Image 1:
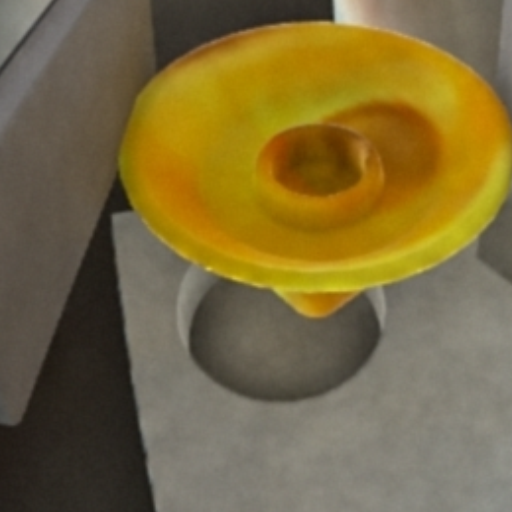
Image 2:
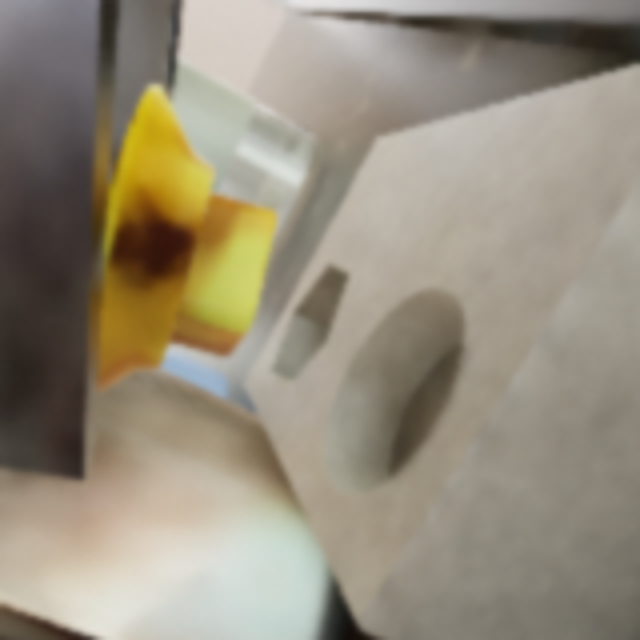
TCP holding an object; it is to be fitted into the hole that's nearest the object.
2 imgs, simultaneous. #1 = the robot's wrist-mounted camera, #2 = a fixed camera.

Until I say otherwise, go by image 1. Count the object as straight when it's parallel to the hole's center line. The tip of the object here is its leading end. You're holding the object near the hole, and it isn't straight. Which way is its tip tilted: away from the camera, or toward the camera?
toward
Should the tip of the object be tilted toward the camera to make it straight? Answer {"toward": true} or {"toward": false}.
{"toward": false}
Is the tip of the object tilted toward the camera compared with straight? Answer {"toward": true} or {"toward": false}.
{"toward": true}
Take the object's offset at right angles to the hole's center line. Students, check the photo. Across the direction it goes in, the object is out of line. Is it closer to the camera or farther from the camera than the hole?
Closer
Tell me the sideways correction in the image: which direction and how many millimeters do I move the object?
Left, 5.0 mm
